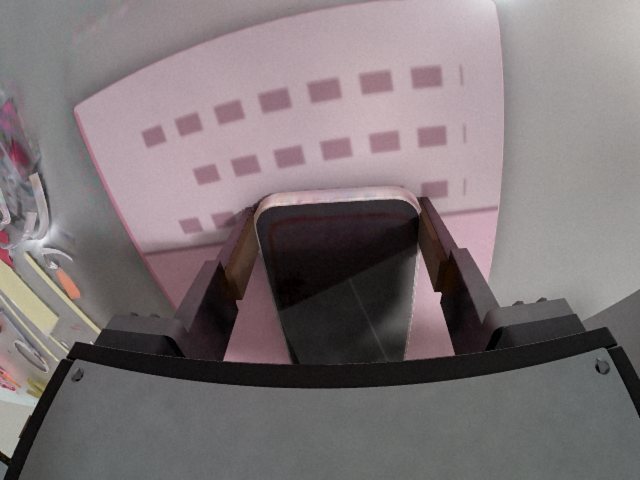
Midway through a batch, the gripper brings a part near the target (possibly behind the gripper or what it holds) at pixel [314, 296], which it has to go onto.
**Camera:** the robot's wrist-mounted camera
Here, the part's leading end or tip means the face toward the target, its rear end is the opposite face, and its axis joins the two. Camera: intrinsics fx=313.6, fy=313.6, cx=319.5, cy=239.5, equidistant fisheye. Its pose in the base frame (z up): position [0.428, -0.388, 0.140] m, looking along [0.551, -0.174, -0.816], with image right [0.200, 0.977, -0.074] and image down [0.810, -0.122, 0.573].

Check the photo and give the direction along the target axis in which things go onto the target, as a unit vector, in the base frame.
[0.00, 0.00, -1.00]
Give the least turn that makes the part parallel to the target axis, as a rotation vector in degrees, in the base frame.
[1, 2, 0]
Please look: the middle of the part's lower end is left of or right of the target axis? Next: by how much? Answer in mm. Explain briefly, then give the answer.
Leading end at (345,313), target at (314,296)
Gap along the axis ≈ 4.3 mm
Pushed straight on, it lands at (345,308)
Its miss has a component of 31.4 px right
Scale that way ≈ 1.67 px/mm
Offset = 31.4 / 1.67 = 18.8 mm
Final answer: Right, 18.8 mm
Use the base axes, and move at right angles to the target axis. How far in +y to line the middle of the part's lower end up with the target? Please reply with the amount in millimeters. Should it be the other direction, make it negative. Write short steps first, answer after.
Move right ≈ -18.7 mm, along [0.22, 0.97, 0.00]
Move away from the camera ≈ -8.2 mm, along [0.97, -0.22, 0.00]
y: -18.7 × 0.97 + -8.2 × -0.22 = -16.3 mm
Final answer: -16.3
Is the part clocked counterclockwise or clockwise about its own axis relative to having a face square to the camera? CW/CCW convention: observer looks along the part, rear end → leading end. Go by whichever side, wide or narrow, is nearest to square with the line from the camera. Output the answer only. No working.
Counterclockwise
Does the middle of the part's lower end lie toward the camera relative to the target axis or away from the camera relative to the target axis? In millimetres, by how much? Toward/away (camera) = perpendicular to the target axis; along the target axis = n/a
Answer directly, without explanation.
Away, 8.2 mm
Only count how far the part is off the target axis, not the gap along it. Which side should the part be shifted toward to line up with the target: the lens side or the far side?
the lens side
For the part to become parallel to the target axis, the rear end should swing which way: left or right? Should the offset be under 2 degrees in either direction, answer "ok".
ok
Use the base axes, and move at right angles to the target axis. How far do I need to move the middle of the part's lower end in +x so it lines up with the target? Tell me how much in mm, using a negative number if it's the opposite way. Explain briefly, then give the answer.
Move right ≈ -18.7 mm, along [0.22, 0.97, 0.00]
Move away from the camera ≈ -8.2 mm, along [0.97, -0.22, 0.00]
x: -18.7 × 0.22 + -8.2 × 0.97 = -12.1 mm
Final answer: -12.1
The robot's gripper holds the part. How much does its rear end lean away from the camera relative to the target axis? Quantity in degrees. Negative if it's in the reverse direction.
-2
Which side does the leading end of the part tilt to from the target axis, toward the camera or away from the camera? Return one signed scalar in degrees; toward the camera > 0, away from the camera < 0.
-2
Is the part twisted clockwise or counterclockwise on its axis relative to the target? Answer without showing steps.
Clockwise
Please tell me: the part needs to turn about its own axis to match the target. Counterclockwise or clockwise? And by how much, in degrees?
Counterclockwise, 5 degrees
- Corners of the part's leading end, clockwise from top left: (254,193), (417,183), (397,380), (302,382)
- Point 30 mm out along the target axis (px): (309,337)
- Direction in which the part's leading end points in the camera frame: [0.06, -0.55, 0.83]
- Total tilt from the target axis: 2 degrees
